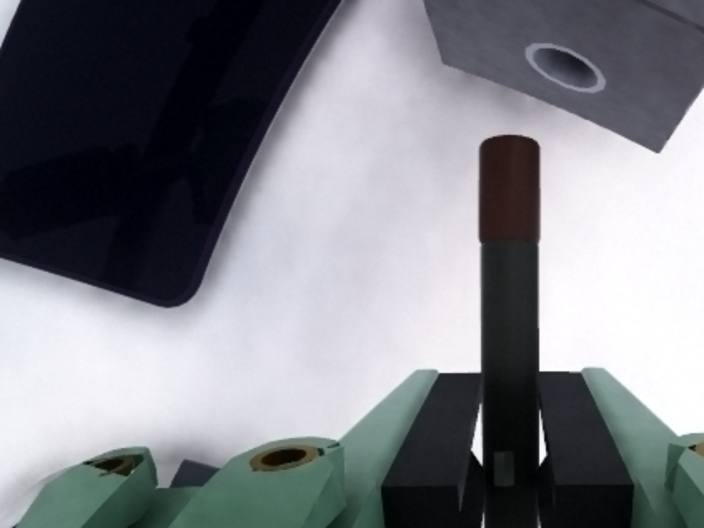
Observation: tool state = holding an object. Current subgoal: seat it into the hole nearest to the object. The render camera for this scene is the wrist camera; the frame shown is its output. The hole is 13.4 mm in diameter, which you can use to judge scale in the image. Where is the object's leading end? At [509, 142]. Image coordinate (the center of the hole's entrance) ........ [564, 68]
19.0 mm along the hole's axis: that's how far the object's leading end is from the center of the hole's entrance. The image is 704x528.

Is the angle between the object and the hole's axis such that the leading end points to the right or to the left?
Left

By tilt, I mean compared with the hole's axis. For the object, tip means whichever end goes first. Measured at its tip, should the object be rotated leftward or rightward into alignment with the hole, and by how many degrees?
Rightward, 25°

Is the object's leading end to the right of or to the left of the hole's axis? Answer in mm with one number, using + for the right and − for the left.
-2.2

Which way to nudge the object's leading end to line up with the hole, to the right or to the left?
Right
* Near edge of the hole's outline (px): [573, 55]
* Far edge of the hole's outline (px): [557, 80]
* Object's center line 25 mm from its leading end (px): [509, 272]
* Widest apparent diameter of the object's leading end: 61 px
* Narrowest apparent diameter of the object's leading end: 20 px
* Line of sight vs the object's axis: 70°
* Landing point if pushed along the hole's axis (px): [554, 63]
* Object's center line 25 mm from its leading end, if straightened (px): [448, 259]
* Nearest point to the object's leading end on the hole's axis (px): [520, 147]
